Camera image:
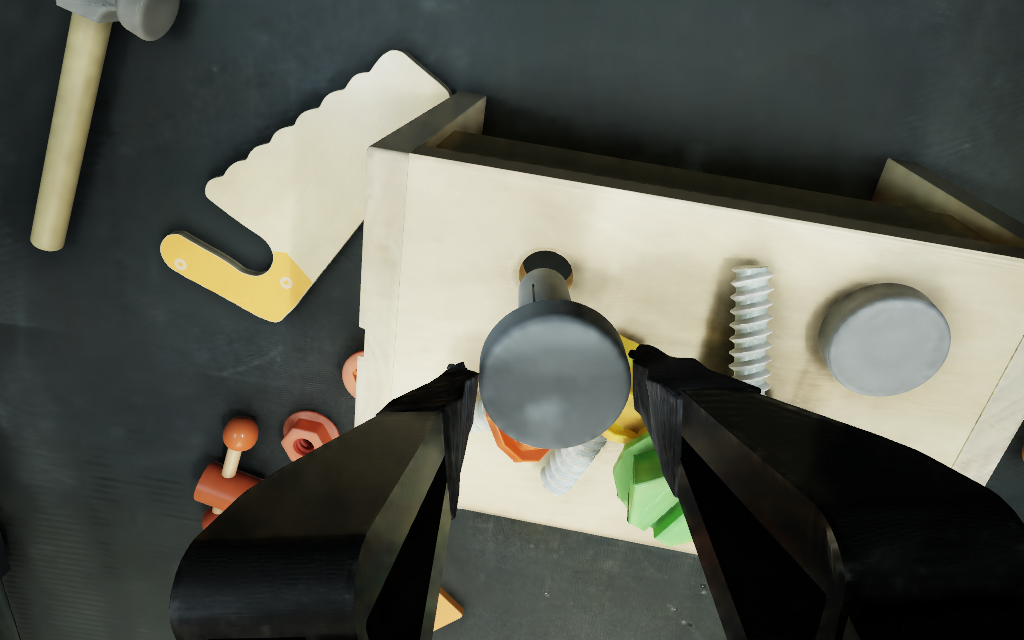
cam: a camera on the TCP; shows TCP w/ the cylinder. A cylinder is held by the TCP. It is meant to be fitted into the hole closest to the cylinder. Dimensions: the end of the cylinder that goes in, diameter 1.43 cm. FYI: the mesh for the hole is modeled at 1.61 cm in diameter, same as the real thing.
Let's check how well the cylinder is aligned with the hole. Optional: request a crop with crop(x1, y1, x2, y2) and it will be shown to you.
crop(430, 200, 640, 410)
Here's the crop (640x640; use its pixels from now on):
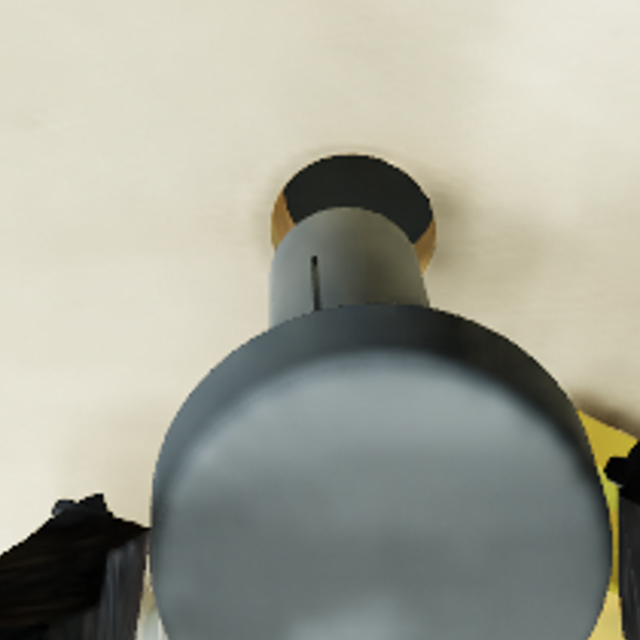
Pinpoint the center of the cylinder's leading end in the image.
(344, 276)
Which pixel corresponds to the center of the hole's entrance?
(352, 232)
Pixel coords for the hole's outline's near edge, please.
(368, 155)
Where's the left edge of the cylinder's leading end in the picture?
(270, 265)
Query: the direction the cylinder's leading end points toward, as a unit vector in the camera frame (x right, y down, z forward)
[-0.01, -0.41, 0.91]
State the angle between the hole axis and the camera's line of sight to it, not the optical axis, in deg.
23°
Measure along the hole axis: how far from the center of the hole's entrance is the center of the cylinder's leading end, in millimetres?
11.3 mm
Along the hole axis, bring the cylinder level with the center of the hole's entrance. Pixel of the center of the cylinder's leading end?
(353, 231)
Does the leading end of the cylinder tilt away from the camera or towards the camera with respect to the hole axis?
away
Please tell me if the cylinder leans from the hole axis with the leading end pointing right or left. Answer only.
left
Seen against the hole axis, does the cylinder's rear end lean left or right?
right
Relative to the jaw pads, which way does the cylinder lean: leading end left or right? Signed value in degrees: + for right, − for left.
0
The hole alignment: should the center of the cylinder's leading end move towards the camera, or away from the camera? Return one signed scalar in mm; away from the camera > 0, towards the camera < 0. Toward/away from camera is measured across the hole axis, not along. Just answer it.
0.1
